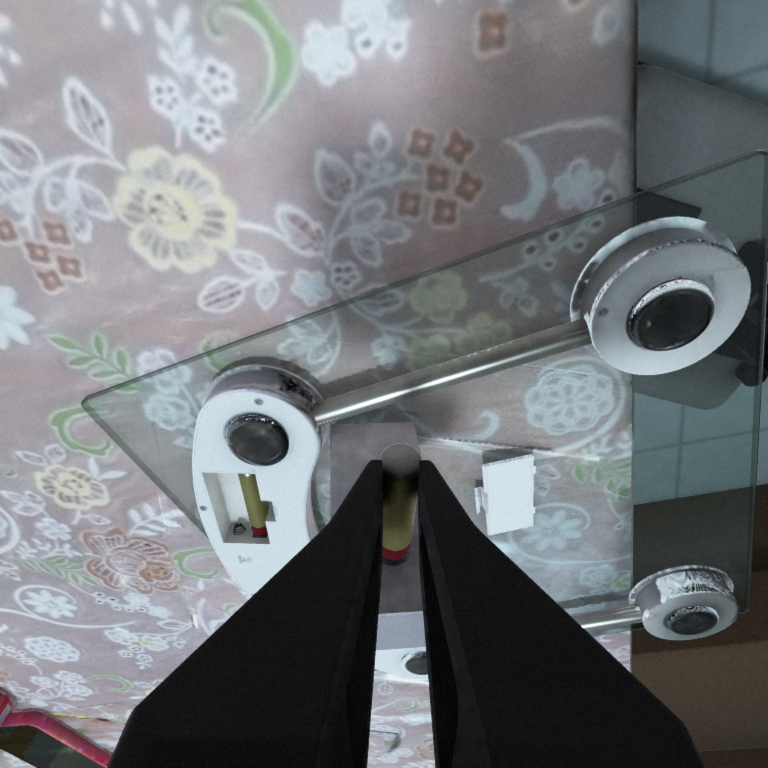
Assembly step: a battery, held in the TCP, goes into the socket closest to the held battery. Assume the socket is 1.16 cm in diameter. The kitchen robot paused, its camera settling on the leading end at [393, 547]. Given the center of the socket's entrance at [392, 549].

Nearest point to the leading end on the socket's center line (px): [393, 540]
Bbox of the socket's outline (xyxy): [374, 534, 410, 565]
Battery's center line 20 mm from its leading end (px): [396, 512]
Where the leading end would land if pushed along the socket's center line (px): [393, 555]
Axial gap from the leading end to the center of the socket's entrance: 4.4 mm
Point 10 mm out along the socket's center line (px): [394, 529]
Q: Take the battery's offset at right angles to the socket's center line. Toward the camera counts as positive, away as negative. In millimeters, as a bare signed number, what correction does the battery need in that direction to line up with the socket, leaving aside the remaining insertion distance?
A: -2.3
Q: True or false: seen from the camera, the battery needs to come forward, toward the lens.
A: False
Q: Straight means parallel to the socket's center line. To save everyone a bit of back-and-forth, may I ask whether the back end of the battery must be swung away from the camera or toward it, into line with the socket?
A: Away
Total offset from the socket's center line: 2.3 mm
